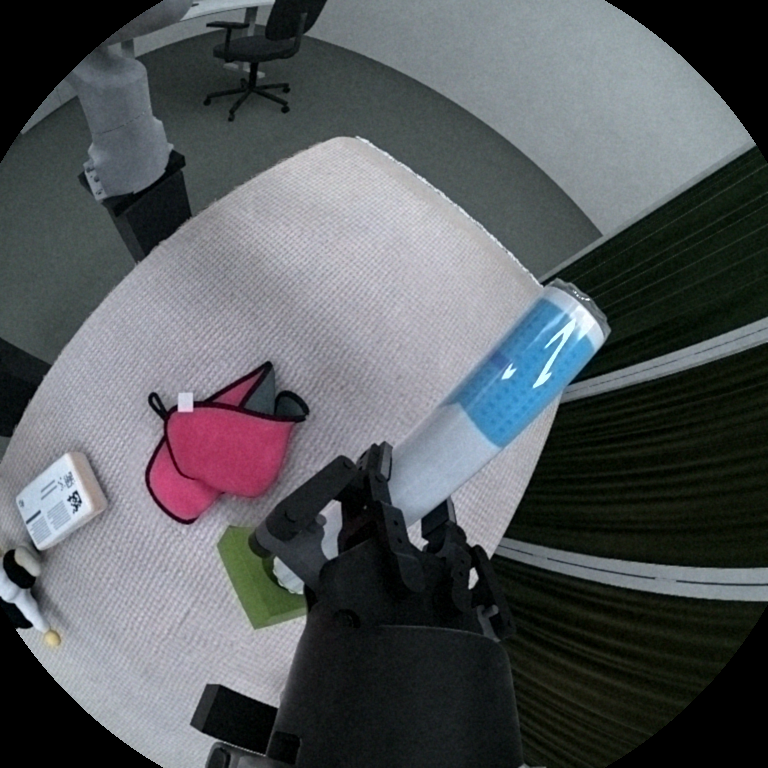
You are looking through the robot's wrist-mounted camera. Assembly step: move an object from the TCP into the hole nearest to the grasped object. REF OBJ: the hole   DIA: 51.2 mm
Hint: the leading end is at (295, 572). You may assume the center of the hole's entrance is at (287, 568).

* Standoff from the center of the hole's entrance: 5.0 mm
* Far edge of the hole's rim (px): (299, 555)
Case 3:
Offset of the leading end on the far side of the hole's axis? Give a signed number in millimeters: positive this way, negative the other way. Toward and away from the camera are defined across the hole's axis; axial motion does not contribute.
-1.5
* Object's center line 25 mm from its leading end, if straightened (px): (309, 558)
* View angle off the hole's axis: 44 degrees
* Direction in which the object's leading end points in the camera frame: [-0.64, 0.71, 0.29]
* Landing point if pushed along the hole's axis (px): (292, 574)
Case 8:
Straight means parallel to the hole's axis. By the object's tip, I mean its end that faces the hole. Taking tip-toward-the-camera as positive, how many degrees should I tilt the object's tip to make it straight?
9 degrees
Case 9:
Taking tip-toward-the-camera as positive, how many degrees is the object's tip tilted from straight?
-9 degrees
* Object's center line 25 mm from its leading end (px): (308, 562)
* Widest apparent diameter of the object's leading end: 49 px
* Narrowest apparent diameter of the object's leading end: 37 px
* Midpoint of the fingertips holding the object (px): (407, 478)
